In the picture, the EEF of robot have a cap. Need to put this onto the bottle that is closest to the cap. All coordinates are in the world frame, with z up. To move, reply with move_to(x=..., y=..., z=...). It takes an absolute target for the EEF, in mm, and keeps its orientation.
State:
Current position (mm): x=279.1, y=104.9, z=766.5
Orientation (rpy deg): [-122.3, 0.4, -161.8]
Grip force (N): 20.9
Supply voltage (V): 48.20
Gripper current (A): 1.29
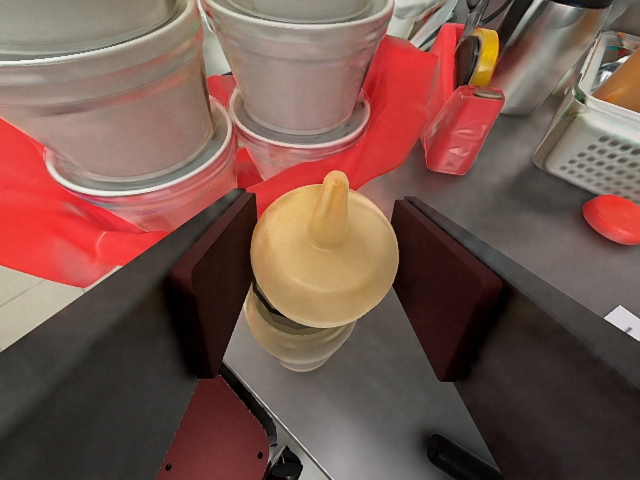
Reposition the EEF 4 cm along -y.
move_to(x=279.1, y=64.9, z=766.5)
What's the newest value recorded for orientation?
[-122.3, 0.4, -161.8]
